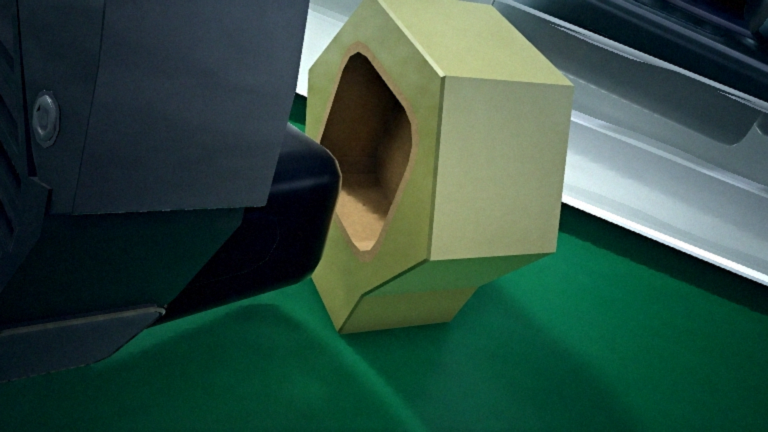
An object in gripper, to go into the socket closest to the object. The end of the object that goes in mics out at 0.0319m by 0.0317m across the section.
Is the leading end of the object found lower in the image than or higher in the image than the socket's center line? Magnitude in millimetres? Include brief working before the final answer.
Leading end at [294, 191], socket at [359, 151]
Gap along the axis ≈ 13.5 mm
Pushed straight in, it lands at [350, 190]
Its miss has a component of 39.2 px down in the image
Scale that way ≈ 4.51 px/mm
Offset = 39.2 / 4.51 = 8.7 mm
=> 8.7 mm lower
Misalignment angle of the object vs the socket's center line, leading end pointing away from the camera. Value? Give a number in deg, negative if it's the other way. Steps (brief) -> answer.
If it were straight, the object would be seen about 67° from end-on
It's seen about 51° from end-on
Its rear end leans 67 - 51 = 16° towards the camera, so its leading end points away from the camera
=> +16
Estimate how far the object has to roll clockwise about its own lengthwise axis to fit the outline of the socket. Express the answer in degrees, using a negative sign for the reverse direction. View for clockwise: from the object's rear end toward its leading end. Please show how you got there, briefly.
Across its leading end, its midline runs from [281, 245] to [309, 132]
Matched to the socket, that would run from [275, 240] to [315, 137]
So it's rolled about 9° counterclockwise
=> +9
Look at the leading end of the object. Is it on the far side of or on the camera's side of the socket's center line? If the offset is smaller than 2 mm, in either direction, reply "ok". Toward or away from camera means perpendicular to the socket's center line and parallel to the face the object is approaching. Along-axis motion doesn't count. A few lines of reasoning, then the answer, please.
Leading end at [294, 191], socket at [359, 151]
Gap along the axis ≈ 13.5 mm
Pushed straight in, it lands at [350, 190]
Its miss has a component of 9.2 px away from the camera
Scale that way ≈ 2.1 px/mm
Offset = 9.2 / 2.1 = 4.4 mm
=> far side
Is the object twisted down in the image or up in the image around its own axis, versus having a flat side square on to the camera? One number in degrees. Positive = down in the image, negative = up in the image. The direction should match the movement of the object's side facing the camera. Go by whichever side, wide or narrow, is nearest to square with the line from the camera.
+36
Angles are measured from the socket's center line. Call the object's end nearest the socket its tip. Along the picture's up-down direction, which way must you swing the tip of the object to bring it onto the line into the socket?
Downward
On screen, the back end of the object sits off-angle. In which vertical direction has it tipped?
Down
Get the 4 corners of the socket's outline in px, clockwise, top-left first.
[353, 38], [421, 131], [366, 266], [311, 167]
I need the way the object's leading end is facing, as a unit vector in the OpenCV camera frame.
[0.68, -0.16, 0.71]
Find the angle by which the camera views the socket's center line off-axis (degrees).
62
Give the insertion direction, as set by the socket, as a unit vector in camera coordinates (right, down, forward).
[0.87, -0.03, 0.50]
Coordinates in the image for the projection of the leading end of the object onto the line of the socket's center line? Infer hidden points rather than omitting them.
[302, 150]
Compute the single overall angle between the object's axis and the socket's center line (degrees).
18
